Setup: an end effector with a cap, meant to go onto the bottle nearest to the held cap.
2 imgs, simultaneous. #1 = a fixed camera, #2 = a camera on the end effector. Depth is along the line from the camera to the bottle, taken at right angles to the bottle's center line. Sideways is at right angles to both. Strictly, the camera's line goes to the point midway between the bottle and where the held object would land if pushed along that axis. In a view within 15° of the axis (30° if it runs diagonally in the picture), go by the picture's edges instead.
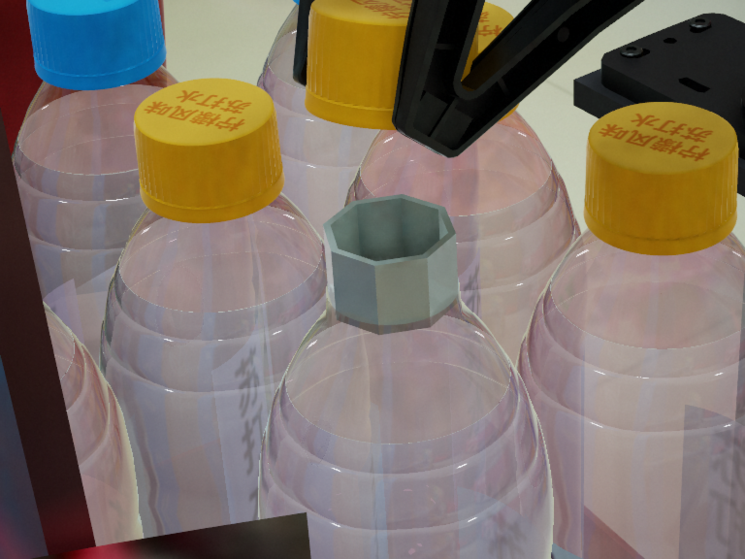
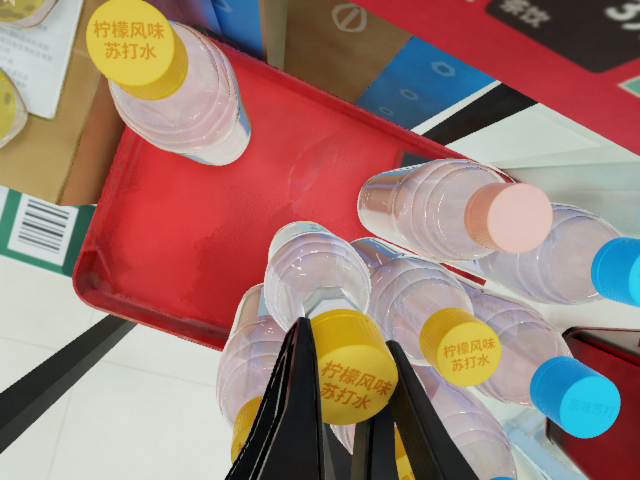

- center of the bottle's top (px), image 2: (334, 324)

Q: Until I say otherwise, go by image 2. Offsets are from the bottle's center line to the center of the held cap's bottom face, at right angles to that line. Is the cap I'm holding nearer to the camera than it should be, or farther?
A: It's nearer than it should be.

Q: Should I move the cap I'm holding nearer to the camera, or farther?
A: I should move it farther.
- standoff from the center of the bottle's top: 28.0 mm
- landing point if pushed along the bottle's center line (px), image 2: (326, 320)

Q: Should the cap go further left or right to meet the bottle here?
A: right

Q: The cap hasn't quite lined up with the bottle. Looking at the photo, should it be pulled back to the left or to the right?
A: It should be pulled back to the right.
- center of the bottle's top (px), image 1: (388, 228)
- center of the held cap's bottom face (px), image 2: (337, 348)

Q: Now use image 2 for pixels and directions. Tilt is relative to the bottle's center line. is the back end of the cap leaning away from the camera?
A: yes

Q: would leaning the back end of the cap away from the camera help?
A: no
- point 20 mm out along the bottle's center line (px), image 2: (342, 343)
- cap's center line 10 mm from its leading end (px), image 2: (344, 368)
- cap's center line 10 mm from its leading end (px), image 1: (392, 52)
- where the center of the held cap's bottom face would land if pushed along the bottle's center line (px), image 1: (398, 237)
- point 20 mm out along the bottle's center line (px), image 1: (383, 136)
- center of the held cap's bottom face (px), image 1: (390, 106)

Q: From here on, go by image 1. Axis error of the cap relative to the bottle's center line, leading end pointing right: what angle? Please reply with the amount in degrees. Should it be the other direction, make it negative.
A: -5

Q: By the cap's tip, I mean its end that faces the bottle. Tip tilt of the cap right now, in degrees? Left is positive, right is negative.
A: +5°
